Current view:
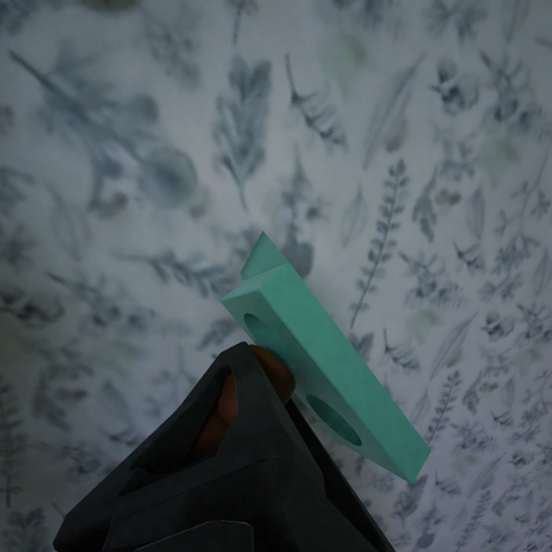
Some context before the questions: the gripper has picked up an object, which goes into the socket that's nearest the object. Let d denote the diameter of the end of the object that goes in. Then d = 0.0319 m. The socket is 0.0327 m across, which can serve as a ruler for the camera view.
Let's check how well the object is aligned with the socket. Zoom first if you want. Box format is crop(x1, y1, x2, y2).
crop(120, 250, 370, 500)
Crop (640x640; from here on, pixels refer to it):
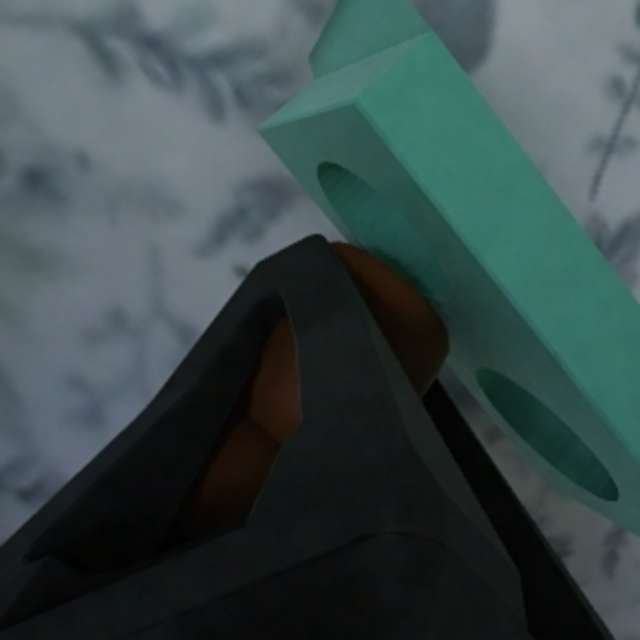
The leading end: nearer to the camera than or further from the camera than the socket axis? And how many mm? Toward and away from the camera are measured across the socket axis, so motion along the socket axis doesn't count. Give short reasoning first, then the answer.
Leading end at (387, 293), socket at (381, 232)
Gap along the axis ≈ 3.8 mm
Pushed straight in, it lands at (401, 278)
Its miss has a component of 17.3 px further from the camera
Scale that way ≈ 1.38 px/mm
Offset = 17.3 / 1.38 = 12.5 mm
Final answer: further, 12.5 mm
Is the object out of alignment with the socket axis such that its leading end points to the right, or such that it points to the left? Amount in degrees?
left, 5°
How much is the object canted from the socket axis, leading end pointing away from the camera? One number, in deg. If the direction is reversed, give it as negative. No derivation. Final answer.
3
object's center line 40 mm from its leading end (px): (238, 484)
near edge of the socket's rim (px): (398, 210)
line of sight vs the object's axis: 75°
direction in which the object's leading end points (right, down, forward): [0.60, -0.64, 0.48]
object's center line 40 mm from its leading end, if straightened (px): (222, 467)
